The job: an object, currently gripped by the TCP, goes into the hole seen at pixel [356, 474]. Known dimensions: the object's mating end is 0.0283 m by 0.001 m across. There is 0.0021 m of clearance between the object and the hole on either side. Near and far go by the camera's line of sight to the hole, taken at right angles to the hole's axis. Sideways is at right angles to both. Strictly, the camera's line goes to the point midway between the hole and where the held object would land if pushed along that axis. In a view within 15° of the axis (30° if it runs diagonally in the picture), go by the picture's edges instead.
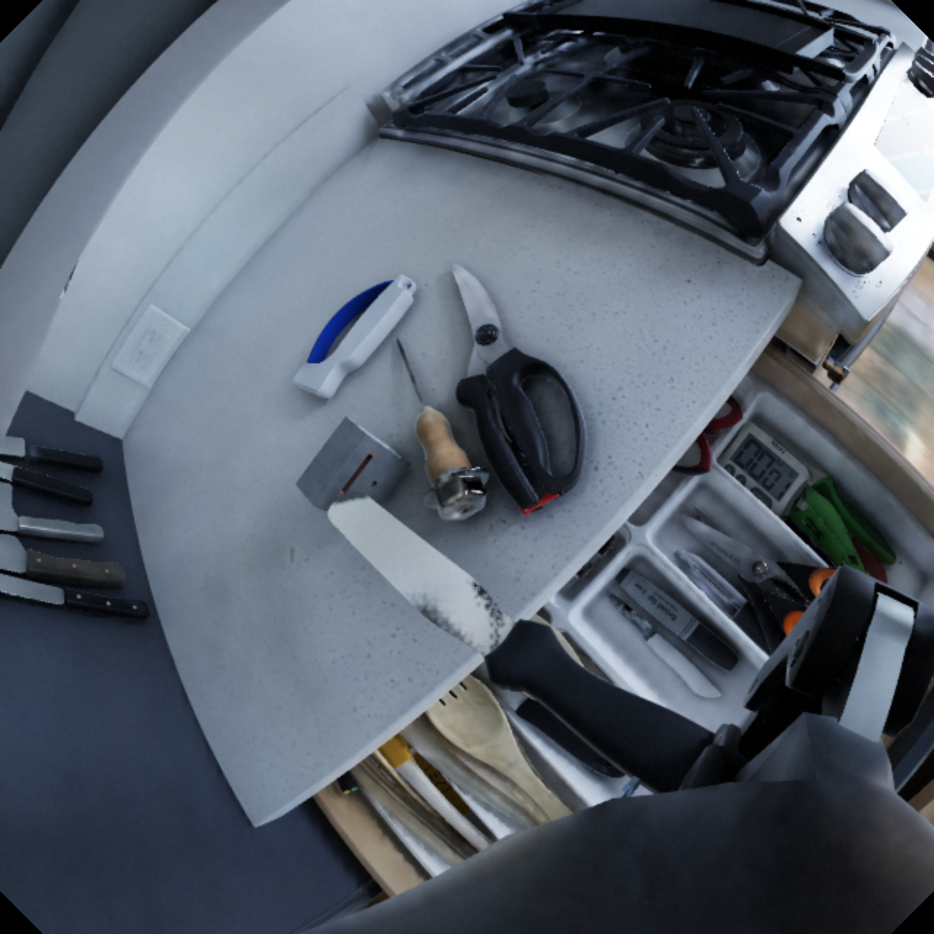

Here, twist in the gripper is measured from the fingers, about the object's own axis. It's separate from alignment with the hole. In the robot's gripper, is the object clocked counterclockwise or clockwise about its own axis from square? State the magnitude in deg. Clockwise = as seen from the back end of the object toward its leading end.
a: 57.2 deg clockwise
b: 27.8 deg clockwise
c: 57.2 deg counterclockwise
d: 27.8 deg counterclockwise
b
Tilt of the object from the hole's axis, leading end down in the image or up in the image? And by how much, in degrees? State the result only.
down, 3.5 deg
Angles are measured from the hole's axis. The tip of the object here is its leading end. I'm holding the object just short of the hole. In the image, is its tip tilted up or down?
Down
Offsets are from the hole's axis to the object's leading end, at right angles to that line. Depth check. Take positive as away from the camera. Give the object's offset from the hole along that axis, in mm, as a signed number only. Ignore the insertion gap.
-3.9
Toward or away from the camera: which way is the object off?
Toward the camera
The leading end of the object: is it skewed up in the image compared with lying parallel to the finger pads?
yes
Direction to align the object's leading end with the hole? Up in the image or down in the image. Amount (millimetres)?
up, 19.9 mm
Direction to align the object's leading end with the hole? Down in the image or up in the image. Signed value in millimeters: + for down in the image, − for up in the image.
-19.9
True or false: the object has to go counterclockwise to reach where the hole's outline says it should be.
True.
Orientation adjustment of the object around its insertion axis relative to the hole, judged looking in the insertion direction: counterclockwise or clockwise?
counterclockwise
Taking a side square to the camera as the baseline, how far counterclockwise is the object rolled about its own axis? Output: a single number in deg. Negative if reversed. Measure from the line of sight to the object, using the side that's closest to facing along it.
-13.6
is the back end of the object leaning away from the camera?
no
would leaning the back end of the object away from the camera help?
yes
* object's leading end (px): (338, 499)
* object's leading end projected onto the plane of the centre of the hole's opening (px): (332, 492)
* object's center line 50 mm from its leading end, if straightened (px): (384, 547)
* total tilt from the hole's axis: 13.6 deg
